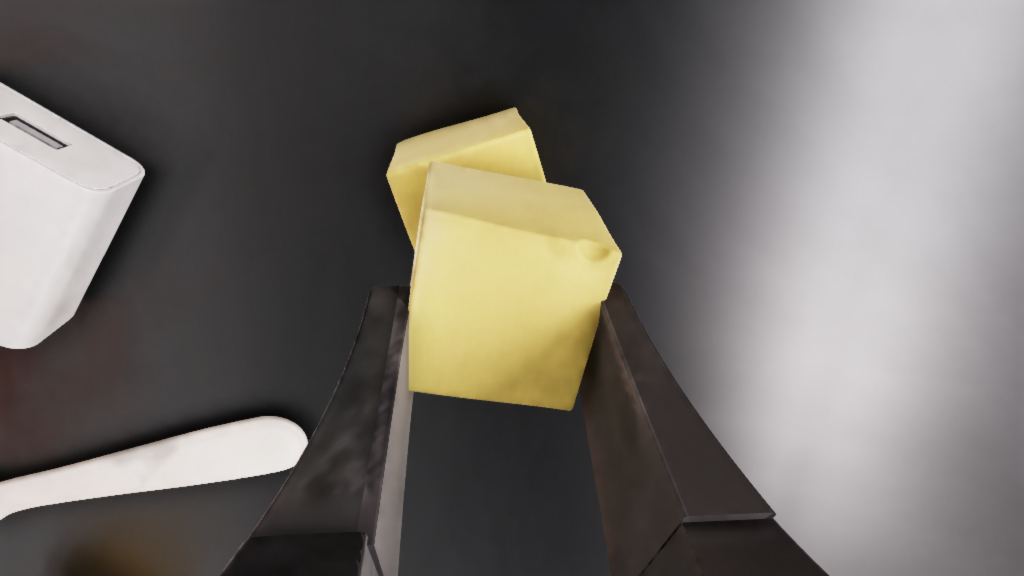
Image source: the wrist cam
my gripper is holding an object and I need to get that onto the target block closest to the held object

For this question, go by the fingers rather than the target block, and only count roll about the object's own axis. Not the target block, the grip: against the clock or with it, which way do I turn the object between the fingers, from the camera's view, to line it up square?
against

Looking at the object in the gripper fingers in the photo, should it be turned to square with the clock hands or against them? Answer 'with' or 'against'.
against

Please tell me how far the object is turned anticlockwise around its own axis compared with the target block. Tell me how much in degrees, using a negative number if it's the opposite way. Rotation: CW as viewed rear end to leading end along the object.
-27

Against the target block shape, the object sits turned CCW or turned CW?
CW

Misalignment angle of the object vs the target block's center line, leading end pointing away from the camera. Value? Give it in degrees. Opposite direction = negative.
-3

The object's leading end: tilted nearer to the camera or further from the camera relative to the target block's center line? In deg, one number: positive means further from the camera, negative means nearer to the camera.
-3

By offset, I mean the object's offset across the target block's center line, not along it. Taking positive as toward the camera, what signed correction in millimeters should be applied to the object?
+4 mm

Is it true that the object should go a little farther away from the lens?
No

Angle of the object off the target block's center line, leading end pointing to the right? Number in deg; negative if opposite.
0

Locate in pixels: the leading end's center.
x=493, y=248

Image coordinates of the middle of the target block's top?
x=480, y=221

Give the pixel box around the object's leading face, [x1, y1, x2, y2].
[407, 159, 585, 325]

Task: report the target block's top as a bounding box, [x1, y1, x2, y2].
[384, 128, 568, 305]

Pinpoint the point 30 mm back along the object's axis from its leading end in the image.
x=502, y=311

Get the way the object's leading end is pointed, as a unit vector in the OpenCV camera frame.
[-0.08, -0.43, 0.90]

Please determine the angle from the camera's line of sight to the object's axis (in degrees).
22°

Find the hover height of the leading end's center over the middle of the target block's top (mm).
8 mm

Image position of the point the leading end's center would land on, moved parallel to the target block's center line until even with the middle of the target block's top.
x=492, y=237

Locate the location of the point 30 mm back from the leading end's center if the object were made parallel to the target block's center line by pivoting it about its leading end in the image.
x=500, y=304

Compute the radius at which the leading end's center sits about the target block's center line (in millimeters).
5 mm
